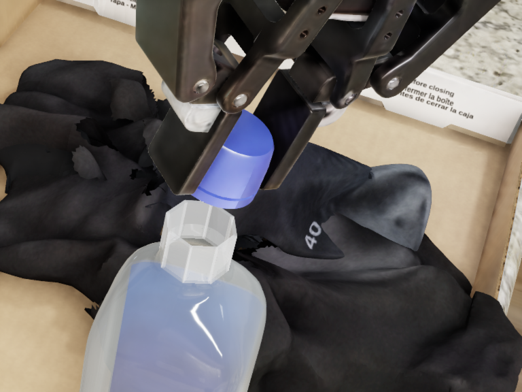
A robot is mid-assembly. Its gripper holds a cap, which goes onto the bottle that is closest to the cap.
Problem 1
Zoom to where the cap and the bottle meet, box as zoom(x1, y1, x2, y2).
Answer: zoom(110, 100, 310, 300)
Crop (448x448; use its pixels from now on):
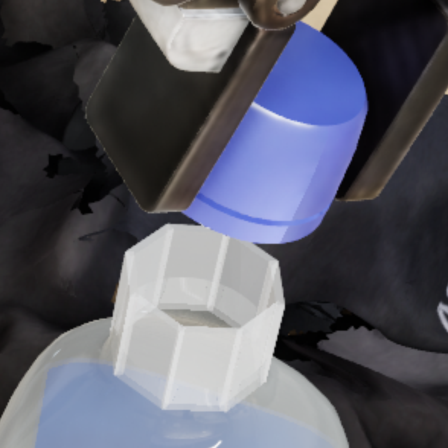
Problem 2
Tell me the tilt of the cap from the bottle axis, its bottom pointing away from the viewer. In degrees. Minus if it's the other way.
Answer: -4
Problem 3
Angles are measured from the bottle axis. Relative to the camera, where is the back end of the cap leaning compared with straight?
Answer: Away from the camera
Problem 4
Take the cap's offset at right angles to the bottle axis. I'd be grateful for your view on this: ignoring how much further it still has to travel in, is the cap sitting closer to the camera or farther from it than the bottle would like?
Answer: closer
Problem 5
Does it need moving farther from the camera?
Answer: Yes.
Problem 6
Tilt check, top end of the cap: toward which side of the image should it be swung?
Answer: Left
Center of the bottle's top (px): [205, 278]
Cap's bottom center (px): [227, 172]
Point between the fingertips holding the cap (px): [228, 158]
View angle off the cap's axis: 55°
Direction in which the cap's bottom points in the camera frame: [-0.42, 0.71, 0.57]
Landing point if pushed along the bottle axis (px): [200, 294]
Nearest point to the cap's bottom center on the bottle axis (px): [232, 157]
